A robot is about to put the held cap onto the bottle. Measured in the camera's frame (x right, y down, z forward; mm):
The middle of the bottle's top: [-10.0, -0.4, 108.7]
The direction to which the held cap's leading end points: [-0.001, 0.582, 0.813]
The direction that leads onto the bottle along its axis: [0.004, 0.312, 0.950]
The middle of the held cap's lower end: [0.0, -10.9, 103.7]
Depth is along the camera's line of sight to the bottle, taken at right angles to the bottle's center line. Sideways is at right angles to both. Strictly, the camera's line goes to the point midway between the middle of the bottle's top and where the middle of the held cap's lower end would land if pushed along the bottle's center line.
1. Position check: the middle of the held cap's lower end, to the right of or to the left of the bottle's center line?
right

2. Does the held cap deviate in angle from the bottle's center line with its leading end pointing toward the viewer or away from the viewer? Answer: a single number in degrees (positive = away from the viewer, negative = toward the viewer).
-17

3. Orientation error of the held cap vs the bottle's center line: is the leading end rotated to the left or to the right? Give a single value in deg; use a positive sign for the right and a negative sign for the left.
-3

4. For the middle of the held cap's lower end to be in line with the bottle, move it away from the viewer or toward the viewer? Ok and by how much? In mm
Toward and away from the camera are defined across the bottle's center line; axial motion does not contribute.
6.9 mm toward
